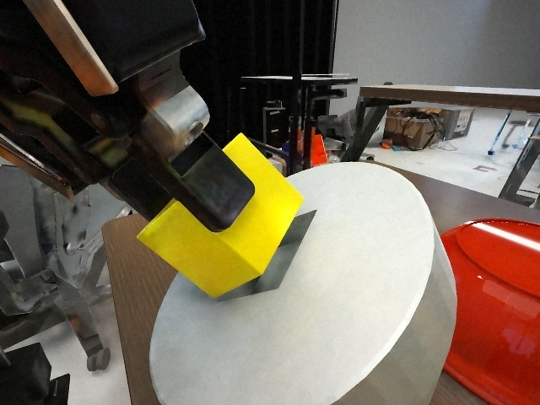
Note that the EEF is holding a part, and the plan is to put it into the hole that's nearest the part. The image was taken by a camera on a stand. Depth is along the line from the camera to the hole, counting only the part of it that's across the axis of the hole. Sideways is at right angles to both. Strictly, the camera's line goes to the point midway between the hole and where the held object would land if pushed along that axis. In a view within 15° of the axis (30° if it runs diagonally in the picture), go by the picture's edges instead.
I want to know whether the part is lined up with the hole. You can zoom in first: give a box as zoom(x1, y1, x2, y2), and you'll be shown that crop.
zoom(190, 160, 360, 330)
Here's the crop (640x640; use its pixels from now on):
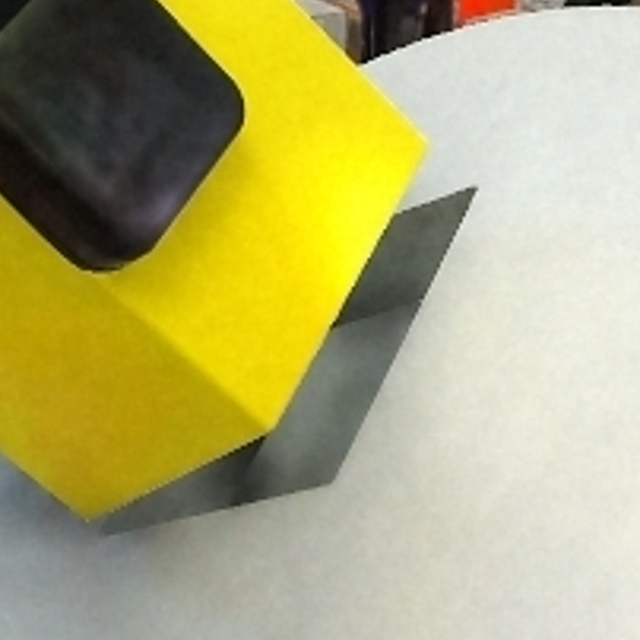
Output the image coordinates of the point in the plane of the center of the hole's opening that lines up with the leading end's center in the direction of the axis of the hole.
x=296, y=363
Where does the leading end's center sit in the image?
x=265, y=327
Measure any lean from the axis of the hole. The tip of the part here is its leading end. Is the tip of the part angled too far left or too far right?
Too far right
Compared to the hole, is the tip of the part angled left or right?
Right.
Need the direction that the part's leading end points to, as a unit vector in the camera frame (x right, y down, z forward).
[0.67, 0.68, 0.29]
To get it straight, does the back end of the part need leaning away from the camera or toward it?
Toward the camera
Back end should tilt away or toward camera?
toward
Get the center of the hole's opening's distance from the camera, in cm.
12.2 cm
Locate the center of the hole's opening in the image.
x=295, y=353
